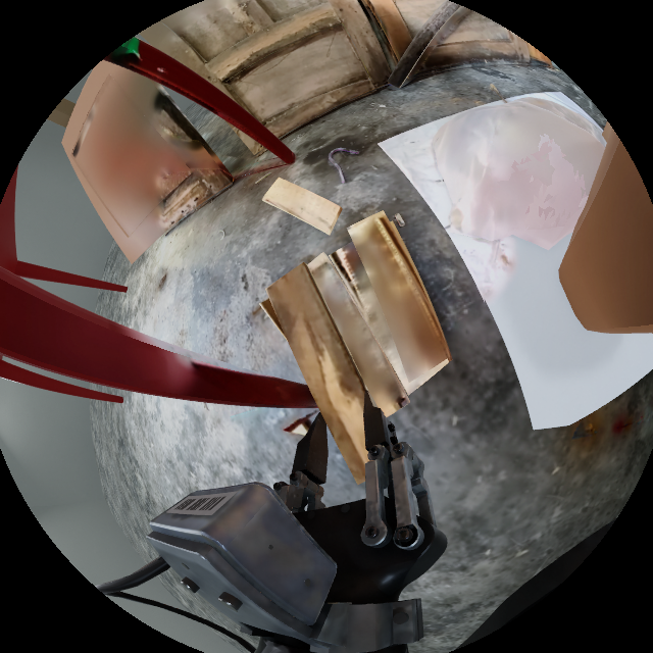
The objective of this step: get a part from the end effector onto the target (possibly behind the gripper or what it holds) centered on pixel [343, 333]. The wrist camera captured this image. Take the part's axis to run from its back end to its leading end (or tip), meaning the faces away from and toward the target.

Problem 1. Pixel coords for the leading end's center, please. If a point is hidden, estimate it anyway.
(332, 370)
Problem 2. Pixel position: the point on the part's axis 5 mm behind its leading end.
(330, 370)
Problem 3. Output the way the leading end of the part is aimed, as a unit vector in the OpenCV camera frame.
[0.38, 0.12, 0.92]
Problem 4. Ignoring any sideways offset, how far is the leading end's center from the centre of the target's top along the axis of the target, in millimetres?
Can't tell exactly from this far: probably 58 to 85 mm. A closer look would help.
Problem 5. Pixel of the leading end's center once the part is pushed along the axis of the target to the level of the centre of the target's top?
(359, 369)
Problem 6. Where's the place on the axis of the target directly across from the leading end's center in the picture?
(313, 323)
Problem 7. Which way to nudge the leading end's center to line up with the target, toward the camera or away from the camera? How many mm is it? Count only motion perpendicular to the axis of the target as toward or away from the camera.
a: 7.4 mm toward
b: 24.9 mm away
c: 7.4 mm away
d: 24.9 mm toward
b
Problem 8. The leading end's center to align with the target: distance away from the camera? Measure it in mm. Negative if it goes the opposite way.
24.9
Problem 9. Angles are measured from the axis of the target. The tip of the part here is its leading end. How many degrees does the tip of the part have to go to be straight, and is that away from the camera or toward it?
4°, toward the camera
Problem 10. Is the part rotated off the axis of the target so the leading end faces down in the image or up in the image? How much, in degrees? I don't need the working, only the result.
1° up
